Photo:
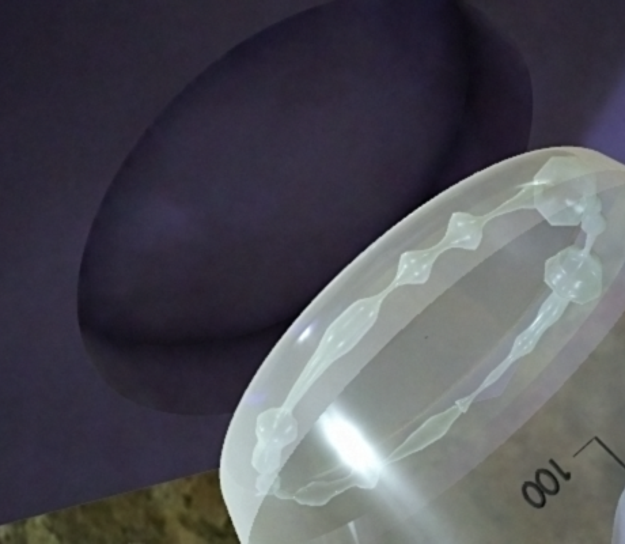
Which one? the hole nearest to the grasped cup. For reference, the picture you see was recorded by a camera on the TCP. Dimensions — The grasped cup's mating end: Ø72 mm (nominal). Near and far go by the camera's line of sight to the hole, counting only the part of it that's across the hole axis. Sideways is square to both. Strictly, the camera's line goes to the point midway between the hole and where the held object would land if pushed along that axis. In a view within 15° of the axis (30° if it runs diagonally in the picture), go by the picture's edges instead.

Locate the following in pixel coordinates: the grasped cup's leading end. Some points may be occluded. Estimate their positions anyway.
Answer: (418, 326)
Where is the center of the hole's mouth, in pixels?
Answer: (329, 228)
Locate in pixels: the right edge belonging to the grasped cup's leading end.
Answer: (593, 169)
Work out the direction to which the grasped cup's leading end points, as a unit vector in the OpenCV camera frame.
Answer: [-0.63, -0.68, 0.39]
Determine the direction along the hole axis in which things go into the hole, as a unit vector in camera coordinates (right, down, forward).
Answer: [-0.57, -0.63, 0.53]
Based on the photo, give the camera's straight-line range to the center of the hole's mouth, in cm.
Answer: 14.1 cm
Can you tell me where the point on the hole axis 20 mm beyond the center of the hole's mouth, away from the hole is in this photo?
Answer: (409, 321)
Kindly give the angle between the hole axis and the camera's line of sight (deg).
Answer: 53.0 degrees
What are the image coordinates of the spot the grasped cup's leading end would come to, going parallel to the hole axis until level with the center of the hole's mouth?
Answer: (344, 241)
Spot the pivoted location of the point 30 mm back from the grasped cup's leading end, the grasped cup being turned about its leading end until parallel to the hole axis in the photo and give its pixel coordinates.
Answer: (562, 492)
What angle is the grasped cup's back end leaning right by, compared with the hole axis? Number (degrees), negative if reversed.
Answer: 0.8
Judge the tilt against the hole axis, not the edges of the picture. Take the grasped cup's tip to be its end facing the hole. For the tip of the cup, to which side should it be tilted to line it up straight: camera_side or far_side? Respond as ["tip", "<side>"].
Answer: ["tip", "far_side"]
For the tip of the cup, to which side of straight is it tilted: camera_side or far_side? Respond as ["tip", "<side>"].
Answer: ["tip", "camera_side"]
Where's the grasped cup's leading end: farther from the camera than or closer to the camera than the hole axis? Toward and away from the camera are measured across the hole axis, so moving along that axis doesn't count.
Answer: Farther
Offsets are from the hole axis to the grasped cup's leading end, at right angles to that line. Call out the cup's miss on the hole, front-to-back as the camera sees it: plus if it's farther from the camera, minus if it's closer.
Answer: +4.7 mm
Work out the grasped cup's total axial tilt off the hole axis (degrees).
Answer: 9.3 degrees
